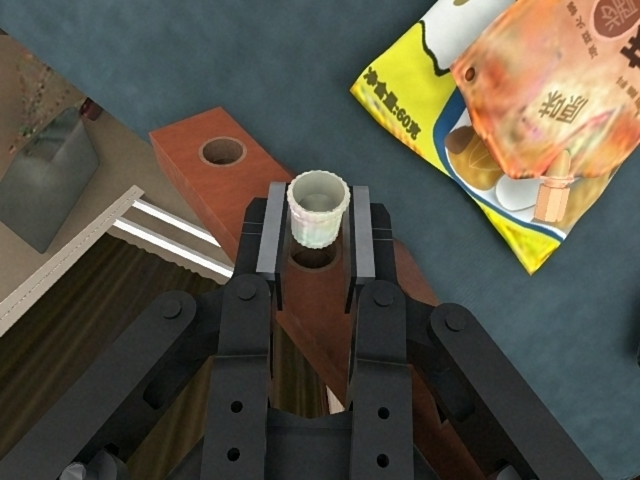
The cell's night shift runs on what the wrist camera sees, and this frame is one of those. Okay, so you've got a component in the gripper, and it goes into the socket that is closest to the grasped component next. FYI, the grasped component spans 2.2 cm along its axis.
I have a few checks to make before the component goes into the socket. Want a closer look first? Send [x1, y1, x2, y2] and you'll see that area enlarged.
[240, 150, 380, 290]
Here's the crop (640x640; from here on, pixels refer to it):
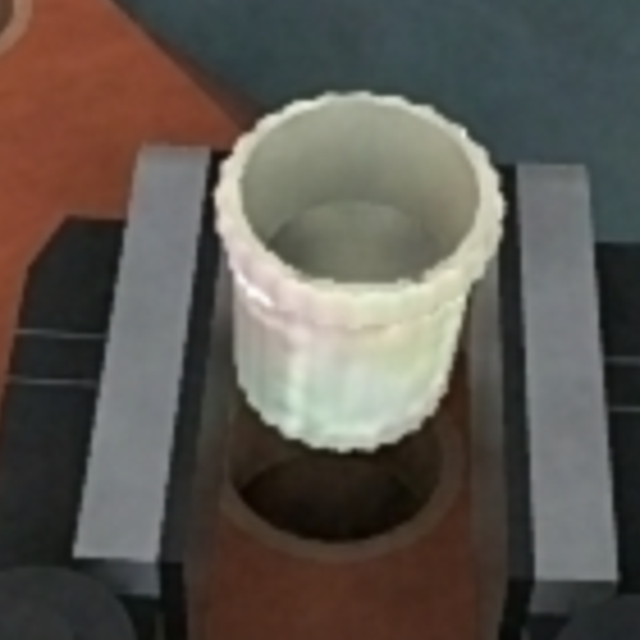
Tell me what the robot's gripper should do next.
Tilt the component's rear end 3° away from the viewer, pivoting on its leading end. Move the component 1.7 mm away from the viewer. Then guide it straight in.
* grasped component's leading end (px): x=341, y=375
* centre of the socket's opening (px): x=332, y=453
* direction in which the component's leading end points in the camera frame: [-0.04, 0.57, 0.82]
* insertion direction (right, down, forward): [-0.05, 0.62, 0.79]
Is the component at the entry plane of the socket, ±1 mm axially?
no
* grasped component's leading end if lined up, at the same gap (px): x=337, y=358
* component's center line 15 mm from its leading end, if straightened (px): x=349, y=242
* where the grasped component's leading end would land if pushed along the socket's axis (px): x=336, y=470
